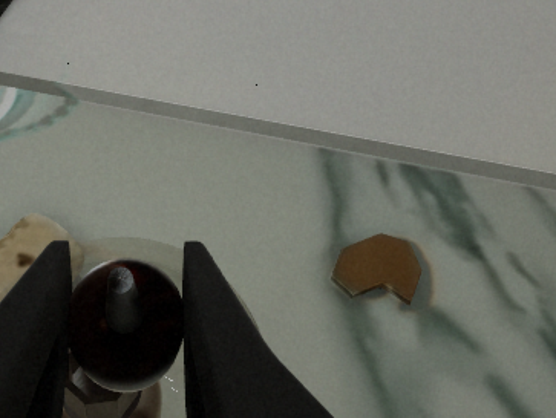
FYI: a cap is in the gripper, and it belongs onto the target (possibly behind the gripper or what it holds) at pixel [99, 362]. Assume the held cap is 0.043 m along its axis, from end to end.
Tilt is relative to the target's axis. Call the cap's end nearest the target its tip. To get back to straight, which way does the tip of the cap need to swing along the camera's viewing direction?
Toward the camera
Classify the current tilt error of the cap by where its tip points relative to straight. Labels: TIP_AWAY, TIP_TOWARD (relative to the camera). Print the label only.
TIP_AWAY
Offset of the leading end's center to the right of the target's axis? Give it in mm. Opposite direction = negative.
5.9
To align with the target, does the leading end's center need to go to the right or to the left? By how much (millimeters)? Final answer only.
left, 5.9 mm
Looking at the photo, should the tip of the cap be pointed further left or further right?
It should be pointed further left.
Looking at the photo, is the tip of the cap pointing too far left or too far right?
It's pointing too far right.
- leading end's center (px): [127, 331]
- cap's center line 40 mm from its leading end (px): [120, 283]
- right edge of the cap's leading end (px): [180, 324]
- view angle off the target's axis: 23 deg
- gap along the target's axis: 11.6 mm
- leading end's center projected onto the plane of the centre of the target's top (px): [128, 358]
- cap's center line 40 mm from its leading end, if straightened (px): [121, 203]
